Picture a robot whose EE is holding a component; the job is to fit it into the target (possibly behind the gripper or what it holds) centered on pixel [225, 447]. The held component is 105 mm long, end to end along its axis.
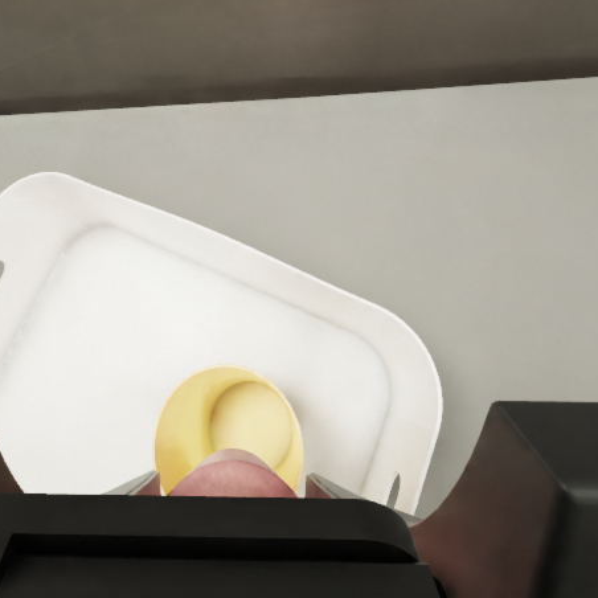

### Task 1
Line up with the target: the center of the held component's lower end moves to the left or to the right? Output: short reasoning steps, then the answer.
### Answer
Leading end at [232, 506], target at [225, 447]
Gap along the axis ≈ 18.5 mm
Pushed straight in, it lands at [240, 495]
Its miss has a component of 15.4 px to the right
Scale that way ≈ 2.03 px/mm
Offset = 15.4 / 2.03 = 7.6 mm
Answer: Left

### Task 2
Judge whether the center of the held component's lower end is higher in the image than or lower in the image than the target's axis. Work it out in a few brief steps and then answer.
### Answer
Leading end at [232, 506], target at [225, 447]
Gap along the axis ≈ 18.5 mm
Pushed straight in, it lands at [240, 495]
Its miss has a component of 46.6 px toward the bottom of the picture
Scale that way ≈ 2.4 px/mm
Offset = 46.6 / 2.4 = 19.4 mm
Answer: Lower

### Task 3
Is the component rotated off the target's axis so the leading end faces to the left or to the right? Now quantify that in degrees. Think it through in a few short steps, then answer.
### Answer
Leading end at [232, 506]
10 mm back along its center line: [232, 509]
If it were straight, that would be at [228, 513]
The difference has a component of 4.7 px to the right
At about 2.34 px/mm, that's 4.7 / 2.34 = 2.0 mm
Its tail end leans asin(2.0 / 10) = 12° that way, so its leading end points to the left
Answer: Left, 12°

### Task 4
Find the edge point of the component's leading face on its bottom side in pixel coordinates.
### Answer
[233, 570]

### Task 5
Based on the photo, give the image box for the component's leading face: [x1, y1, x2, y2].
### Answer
[182, 448, 283, 570]

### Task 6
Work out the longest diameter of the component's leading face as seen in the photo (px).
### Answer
123 px

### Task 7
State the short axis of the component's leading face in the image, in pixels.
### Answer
100 px

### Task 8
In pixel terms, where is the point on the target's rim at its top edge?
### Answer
[225, 367]

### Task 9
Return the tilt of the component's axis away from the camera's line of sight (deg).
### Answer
7°

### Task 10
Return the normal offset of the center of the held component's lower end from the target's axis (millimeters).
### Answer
20.8 mm
